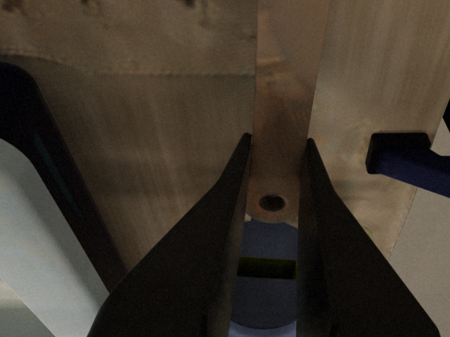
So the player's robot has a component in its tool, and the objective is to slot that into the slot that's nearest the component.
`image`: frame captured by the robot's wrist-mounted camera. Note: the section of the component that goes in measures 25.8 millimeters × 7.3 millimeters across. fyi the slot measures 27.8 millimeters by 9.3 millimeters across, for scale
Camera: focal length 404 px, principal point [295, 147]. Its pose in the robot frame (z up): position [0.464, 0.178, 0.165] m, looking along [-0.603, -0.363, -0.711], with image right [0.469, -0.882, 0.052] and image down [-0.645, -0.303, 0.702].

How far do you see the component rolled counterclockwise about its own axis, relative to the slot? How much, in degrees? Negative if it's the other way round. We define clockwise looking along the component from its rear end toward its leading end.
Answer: +0.5
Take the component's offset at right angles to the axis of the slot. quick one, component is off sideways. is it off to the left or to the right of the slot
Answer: to the right
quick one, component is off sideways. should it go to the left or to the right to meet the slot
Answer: to the left
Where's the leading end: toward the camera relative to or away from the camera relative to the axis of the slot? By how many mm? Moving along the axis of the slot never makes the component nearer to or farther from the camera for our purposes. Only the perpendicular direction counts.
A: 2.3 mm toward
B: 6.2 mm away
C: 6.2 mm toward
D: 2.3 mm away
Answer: B
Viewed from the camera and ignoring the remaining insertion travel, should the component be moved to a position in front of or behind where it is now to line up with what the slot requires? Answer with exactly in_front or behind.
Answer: in_front
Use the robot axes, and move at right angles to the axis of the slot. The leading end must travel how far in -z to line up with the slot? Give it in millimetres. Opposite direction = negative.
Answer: -6.1
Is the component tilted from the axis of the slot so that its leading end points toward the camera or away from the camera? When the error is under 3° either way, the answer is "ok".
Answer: ok
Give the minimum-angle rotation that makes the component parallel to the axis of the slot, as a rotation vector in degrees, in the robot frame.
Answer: [0, -1, 1]
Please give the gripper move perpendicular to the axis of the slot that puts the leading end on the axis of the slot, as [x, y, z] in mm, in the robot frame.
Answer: [-0.5, 1.1, 6.1]
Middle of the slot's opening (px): [264, 267]
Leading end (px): [270, 216]
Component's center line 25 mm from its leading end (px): [275, 174]
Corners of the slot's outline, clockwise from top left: [234, 256], [295, 260], [295, 279], [232, 275]
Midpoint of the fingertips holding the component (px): [280, 149]
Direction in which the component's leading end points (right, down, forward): [-0.11, 0.72, 0.69]
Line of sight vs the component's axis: 36.7°
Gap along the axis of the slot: 30.4 mm
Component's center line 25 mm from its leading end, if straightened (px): [274, 175]
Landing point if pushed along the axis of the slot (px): [267, 255]
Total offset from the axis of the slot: 6.2 mm
